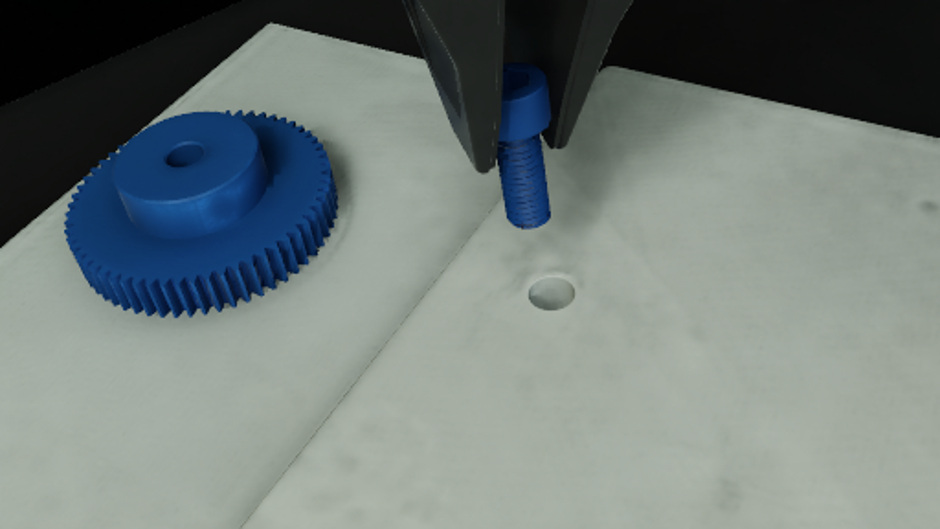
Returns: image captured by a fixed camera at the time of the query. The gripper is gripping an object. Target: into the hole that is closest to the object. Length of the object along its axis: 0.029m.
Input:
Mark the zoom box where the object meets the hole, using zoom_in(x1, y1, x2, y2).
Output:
zoom_in(370, 0, 720, 350)
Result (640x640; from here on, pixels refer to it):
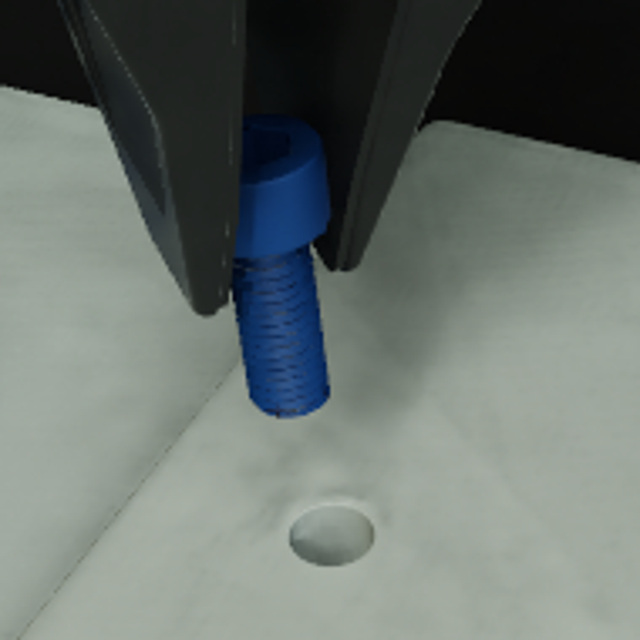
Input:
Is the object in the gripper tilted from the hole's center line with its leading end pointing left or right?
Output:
Right
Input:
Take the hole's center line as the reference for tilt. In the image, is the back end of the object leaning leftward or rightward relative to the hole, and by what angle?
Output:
Leftward, 3°
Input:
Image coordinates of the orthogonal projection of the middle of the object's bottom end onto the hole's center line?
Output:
(322, 405)
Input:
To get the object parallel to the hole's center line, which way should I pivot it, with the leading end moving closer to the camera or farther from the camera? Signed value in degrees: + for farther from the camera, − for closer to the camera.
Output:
4
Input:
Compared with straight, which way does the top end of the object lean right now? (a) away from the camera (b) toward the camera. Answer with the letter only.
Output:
a
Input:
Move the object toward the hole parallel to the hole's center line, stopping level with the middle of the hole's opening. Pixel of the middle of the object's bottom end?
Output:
(301, 522)
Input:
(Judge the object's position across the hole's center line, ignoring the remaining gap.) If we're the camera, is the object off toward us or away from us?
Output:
away from us
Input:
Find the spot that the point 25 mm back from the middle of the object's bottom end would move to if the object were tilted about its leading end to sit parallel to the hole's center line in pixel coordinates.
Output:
(271, 190)
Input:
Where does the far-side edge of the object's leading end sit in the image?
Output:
(288, 369)
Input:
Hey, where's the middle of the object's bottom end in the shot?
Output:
(289, 393)
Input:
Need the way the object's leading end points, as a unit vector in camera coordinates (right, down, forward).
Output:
[0.15, 0.76, 0.63]
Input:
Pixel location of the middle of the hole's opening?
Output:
(331, 534)
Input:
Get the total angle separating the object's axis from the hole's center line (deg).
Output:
5 deg
